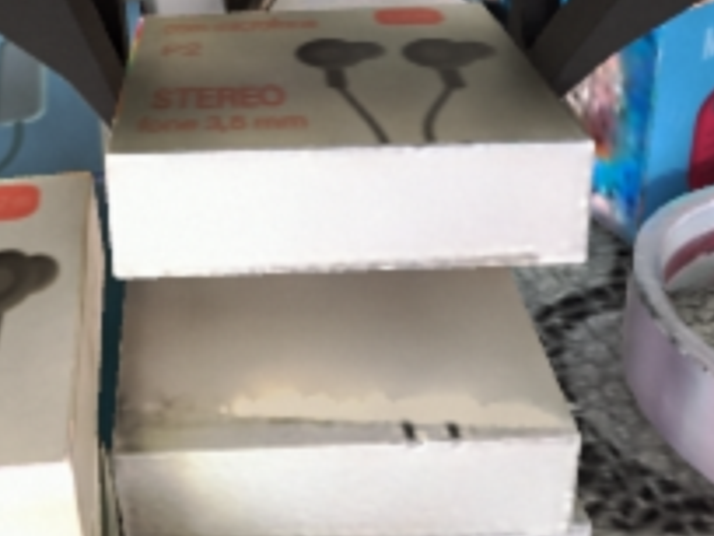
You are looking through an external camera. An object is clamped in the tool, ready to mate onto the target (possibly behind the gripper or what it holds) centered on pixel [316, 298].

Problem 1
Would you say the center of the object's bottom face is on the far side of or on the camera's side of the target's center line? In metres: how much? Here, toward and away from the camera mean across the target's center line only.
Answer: 0.0152 m to the far side
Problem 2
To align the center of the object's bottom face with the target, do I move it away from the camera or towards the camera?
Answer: Towards
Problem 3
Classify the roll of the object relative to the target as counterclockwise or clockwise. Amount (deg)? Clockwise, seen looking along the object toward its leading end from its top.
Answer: 1 degree clockwise
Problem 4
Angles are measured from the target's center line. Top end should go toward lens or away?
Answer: toward
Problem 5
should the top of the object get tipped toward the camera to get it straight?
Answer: yes
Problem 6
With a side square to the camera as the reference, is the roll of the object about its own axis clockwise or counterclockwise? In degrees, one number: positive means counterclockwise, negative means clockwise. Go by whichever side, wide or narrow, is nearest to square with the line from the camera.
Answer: 5
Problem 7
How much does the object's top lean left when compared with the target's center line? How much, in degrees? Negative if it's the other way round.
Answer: -2
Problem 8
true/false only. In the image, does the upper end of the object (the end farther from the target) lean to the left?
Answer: false
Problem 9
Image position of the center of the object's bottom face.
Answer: (323, 176)
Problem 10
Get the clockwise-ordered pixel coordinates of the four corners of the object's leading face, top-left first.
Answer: (143, 109), (479, 98), (588, 273), (113, 280)
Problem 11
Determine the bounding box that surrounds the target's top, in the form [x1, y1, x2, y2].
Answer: [108, 177, 585, 457]
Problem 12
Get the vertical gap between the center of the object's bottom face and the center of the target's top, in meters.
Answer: 0.0177
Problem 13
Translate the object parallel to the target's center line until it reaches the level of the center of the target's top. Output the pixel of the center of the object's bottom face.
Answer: (326, 248)
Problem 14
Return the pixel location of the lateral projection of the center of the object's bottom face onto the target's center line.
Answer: (312, 223)
